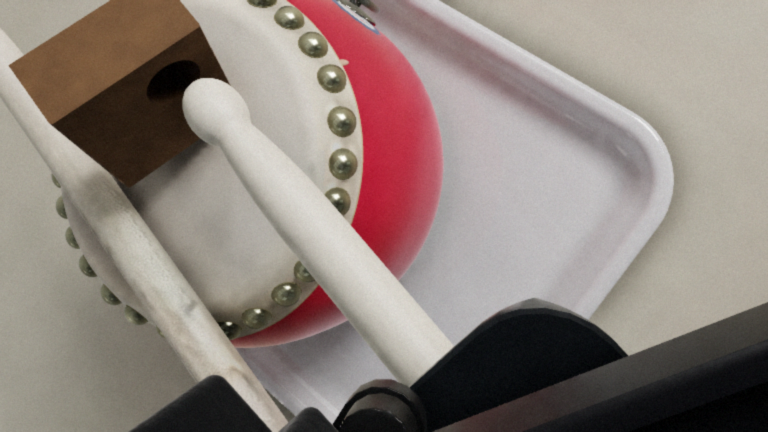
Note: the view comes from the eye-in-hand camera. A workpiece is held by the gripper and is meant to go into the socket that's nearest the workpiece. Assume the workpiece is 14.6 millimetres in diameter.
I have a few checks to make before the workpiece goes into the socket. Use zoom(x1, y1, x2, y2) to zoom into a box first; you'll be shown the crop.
zoom(80, 0, 340, 260)
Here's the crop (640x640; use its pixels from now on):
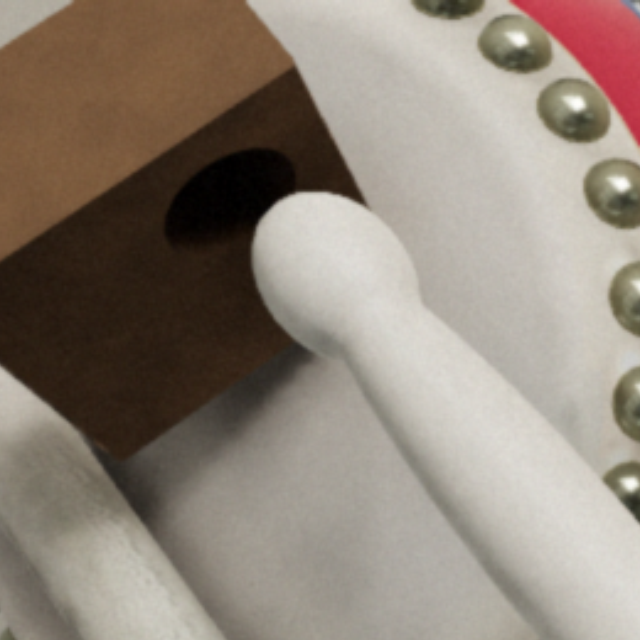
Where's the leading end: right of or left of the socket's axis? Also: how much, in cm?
right, 0.35 cm
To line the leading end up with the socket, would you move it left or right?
left
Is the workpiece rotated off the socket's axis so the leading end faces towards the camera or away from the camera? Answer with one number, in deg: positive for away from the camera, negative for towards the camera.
0
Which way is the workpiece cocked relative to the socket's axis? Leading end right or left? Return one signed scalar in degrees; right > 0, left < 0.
-1
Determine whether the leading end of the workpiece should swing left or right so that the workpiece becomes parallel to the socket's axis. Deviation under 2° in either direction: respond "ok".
ok
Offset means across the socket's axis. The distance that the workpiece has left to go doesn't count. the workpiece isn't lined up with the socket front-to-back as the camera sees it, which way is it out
forward, toward the camera
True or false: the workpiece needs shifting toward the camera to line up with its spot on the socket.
False
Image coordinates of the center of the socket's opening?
[231, 204]
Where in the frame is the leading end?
[281, 211]
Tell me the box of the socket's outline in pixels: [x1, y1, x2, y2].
[164, 148, 295, 257]
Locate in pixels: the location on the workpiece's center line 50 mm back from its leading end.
[581, 571]
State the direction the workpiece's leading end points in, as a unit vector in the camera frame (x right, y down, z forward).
[-0.64, -0.73, 0.24]
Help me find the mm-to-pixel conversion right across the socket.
9.6
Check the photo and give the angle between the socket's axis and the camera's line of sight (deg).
56°
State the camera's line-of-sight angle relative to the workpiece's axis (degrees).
57°
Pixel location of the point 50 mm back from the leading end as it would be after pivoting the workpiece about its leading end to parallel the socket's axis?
[573, 579]
